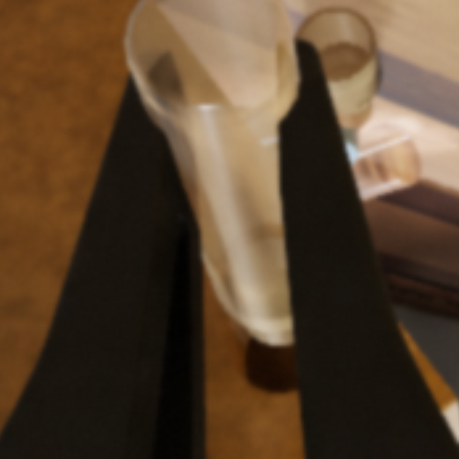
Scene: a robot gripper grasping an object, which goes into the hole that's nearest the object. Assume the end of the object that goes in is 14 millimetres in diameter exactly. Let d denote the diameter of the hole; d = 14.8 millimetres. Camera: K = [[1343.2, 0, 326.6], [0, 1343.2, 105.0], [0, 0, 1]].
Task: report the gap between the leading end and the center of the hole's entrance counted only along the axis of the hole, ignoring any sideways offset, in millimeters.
2.0
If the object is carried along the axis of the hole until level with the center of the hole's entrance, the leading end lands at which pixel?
(283, 310)
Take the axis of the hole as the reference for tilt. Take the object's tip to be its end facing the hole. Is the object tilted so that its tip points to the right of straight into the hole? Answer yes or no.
no
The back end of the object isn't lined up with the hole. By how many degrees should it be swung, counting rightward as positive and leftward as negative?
-4°
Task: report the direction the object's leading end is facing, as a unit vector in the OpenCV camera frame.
[0.05, 0.47, 0.88]
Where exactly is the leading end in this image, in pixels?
(280, 306)
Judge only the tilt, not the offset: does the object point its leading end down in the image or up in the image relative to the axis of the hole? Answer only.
down
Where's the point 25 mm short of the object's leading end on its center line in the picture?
(262, 231)
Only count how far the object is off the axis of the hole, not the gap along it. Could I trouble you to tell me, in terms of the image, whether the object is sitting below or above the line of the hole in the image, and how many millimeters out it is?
Above, 3.3 mm
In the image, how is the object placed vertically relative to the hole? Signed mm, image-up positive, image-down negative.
+3.3 mm
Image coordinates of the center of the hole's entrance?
(282, 335)
